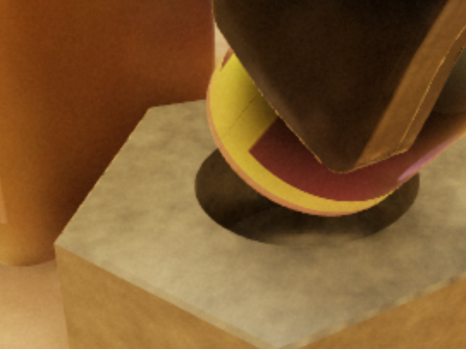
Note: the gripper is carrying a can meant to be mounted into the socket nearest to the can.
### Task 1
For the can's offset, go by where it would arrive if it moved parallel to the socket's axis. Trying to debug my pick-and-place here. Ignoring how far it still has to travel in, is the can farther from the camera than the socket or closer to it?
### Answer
Closer
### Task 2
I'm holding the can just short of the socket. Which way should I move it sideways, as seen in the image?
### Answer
Right.
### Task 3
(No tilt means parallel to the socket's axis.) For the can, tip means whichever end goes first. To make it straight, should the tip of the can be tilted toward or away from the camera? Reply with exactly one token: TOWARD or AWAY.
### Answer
TOWARD
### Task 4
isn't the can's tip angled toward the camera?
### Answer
no
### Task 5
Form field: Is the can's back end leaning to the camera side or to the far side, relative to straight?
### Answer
The back end leans 24° to the camera side.
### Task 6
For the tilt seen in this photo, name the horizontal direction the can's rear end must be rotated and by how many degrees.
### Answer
Left, 26°
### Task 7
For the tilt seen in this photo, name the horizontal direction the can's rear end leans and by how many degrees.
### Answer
Right, 26°
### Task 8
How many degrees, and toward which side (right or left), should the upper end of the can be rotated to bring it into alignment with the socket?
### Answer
26° to the left
